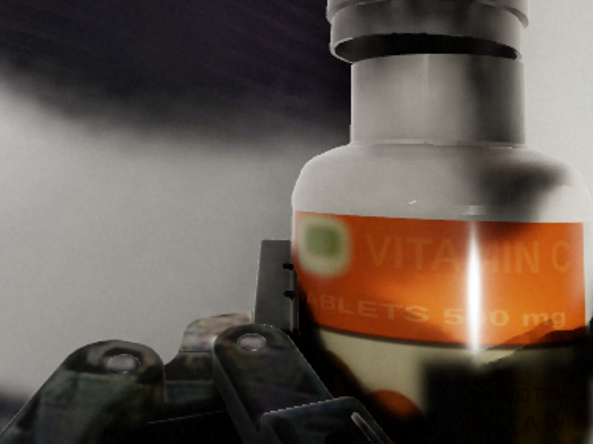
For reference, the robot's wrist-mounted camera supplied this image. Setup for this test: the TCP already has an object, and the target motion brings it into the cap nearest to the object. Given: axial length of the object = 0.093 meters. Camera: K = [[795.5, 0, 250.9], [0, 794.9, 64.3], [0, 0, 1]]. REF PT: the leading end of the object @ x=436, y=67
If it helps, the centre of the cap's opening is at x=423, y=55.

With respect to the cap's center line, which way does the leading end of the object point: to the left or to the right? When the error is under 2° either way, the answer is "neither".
Left
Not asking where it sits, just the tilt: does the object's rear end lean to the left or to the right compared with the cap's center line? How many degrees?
Right, 3°
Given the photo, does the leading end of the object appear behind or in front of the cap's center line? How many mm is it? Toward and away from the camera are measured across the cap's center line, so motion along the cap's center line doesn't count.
In front, 3 mm
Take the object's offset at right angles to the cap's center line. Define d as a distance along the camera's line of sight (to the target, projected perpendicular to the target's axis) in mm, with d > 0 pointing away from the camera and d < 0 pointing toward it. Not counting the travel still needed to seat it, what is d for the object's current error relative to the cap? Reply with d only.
-3
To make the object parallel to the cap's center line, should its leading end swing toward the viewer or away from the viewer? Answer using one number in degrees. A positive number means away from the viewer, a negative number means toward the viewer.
4
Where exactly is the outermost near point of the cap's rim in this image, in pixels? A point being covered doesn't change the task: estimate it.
x=423, y=33
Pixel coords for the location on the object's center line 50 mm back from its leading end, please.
x=437, y=333
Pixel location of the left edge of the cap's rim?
x=333, y=51
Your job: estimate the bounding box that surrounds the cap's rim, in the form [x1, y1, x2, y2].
[334, 33, 516, 73]
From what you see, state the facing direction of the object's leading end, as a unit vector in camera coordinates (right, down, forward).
[0.03, -0.99, 0.14]
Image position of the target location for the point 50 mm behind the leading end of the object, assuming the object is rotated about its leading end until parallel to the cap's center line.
x=424, y=335
